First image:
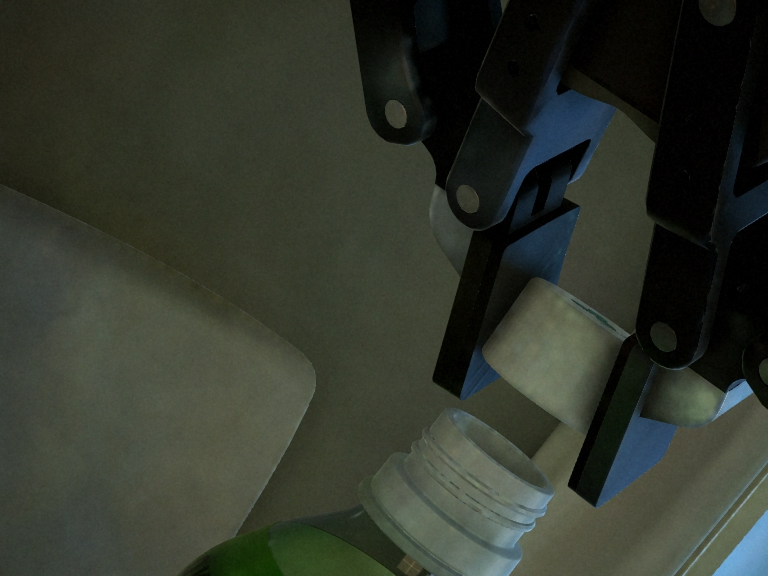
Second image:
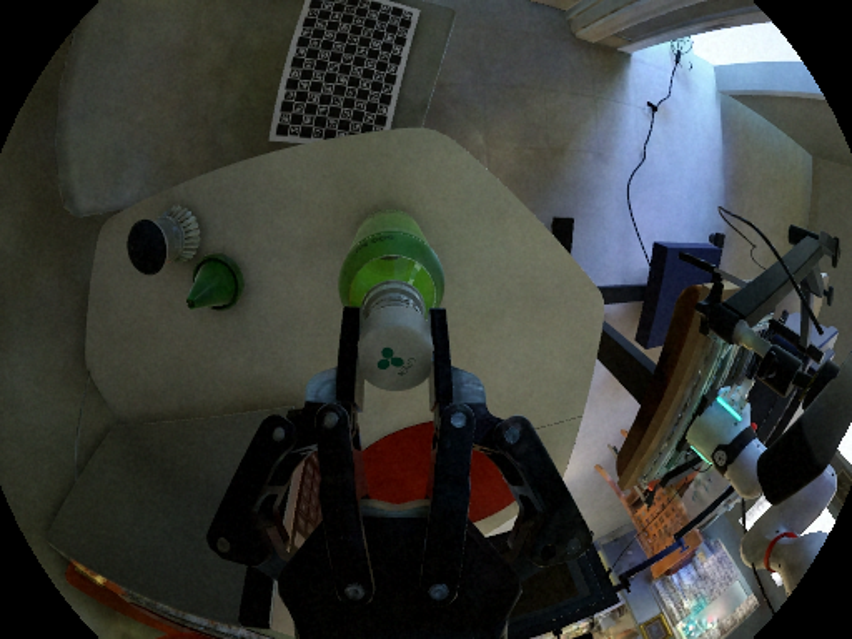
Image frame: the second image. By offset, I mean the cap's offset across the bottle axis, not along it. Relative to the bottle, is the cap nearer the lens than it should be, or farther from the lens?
Nearer

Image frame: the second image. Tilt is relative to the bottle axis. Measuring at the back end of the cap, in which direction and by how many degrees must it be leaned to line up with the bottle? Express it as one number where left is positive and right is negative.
-3°
